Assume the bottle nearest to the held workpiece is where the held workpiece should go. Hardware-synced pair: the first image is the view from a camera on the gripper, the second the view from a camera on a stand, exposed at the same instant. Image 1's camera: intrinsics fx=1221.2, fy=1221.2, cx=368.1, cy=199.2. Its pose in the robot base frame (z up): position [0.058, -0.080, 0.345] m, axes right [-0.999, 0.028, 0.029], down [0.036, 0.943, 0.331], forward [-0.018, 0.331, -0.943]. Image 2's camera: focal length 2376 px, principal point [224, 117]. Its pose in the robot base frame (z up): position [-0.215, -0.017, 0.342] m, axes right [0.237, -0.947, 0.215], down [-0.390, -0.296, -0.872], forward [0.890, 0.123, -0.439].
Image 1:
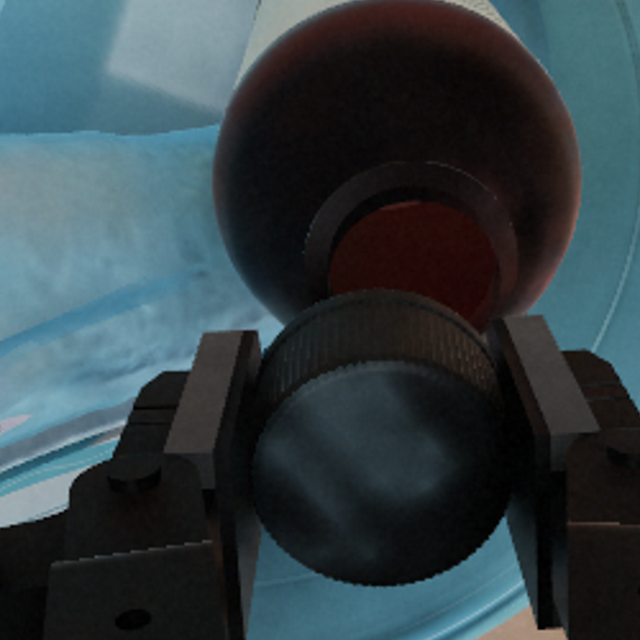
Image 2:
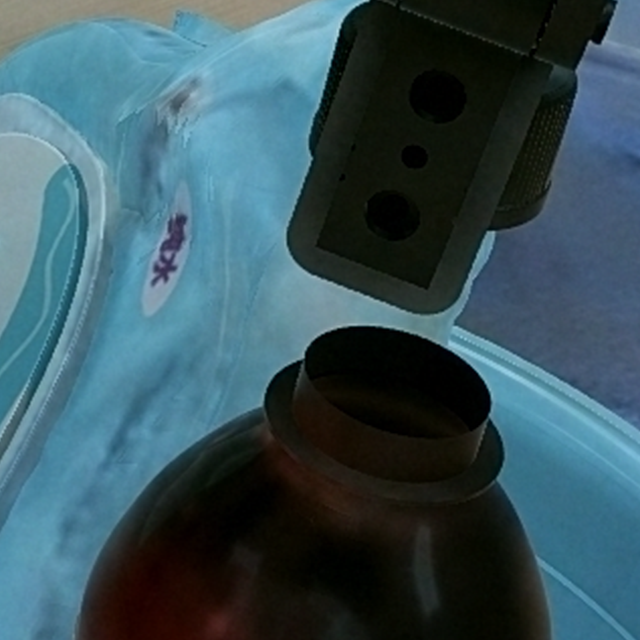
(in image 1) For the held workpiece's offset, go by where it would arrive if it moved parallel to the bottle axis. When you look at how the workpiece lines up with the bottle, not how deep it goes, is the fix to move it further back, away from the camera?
No
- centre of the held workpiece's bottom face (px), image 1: [377, 402]
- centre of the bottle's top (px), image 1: [411, 264]
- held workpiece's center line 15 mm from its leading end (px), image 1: [381, 467]
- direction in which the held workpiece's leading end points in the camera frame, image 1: [-0.02, -0.34, 0.94]
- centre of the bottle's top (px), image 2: [384, 423]
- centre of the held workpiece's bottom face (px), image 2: [426, 169]
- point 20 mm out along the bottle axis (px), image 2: [423, 293]
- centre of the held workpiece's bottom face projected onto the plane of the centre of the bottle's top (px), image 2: [362, 389]
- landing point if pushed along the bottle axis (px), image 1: [369, 292]
